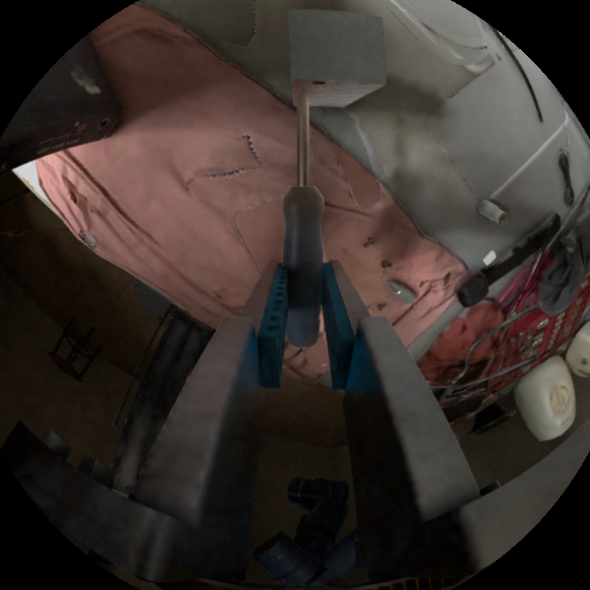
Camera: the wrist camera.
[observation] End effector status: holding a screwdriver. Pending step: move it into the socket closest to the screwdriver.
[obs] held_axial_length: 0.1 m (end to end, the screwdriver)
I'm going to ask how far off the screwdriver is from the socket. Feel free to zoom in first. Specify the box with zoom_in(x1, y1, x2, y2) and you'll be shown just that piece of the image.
zoom_in(260, 70, 360, 170)
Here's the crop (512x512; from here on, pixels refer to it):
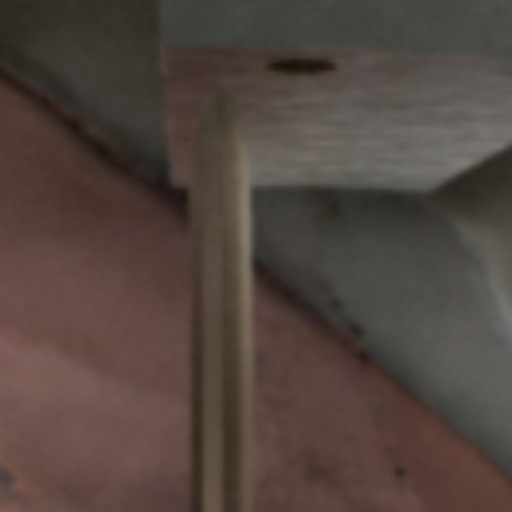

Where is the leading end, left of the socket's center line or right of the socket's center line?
left

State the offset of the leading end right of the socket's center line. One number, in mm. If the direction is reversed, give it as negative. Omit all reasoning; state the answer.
-5.5

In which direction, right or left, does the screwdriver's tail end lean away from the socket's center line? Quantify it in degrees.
left, 1°

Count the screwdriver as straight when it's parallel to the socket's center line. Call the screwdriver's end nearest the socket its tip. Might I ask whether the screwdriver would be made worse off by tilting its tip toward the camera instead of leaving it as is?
No

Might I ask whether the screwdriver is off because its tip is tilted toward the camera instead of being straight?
No
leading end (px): (217, 90)
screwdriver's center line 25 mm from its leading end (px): (222, 431)
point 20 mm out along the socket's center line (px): (308, 338)
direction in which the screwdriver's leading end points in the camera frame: [-0.01, -0.88, -0.47]
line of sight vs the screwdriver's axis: 66°
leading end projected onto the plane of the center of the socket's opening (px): (216, 67)
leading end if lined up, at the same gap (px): (302, 90)
